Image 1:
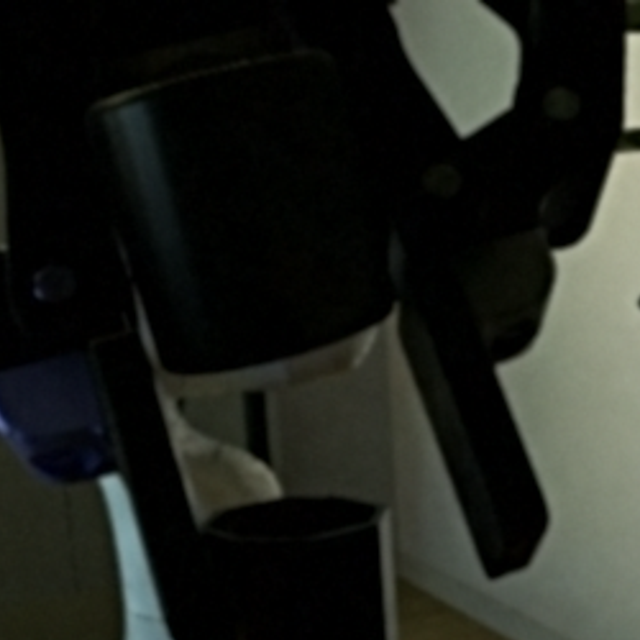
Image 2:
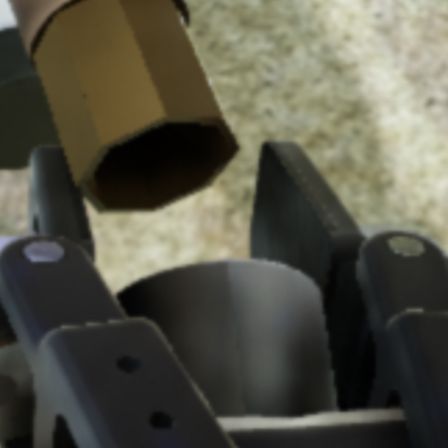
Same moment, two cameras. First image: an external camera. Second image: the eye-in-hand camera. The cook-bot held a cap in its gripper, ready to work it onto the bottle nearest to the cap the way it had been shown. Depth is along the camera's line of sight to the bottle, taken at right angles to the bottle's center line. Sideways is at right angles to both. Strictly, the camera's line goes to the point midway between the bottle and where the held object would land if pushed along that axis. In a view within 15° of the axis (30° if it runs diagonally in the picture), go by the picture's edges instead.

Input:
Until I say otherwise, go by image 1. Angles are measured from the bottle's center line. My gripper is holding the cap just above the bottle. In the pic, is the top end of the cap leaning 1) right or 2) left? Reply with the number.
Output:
2

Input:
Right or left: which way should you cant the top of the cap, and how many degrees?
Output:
Right, 11 degrees

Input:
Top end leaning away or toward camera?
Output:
toward

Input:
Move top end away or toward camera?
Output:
away
